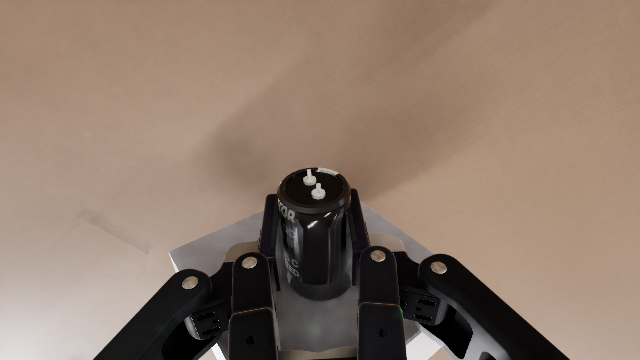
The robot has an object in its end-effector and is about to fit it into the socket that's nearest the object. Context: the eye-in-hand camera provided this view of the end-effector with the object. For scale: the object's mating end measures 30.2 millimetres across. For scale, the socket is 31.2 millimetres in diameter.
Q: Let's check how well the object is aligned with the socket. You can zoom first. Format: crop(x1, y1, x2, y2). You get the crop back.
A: crop(240, 130, 450, 340)
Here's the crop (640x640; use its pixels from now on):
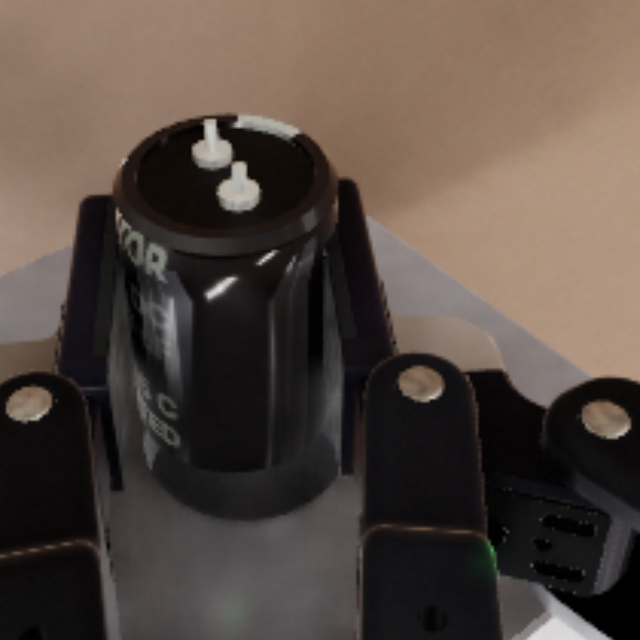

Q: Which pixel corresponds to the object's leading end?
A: (235, 397)

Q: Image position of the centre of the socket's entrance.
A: (245, 435)

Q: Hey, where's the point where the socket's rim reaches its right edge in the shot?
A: (347, 432)

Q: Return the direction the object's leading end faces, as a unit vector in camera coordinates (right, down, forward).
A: [0.02, 0.82, 0.58]

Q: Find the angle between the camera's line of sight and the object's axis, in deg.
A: 42 deg

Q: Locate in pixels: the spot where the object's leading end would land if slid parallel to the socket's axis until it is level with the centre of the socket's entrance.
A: (236, 409)

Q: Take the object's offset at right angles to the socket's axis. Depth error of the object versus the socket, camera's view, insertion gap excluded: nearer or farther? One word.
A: farther

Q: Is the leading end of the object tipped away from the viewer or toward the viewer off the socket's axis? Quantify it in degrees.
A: Away, 1 deg

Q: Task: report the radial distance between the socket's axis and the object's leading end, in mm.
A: 5.5 mm
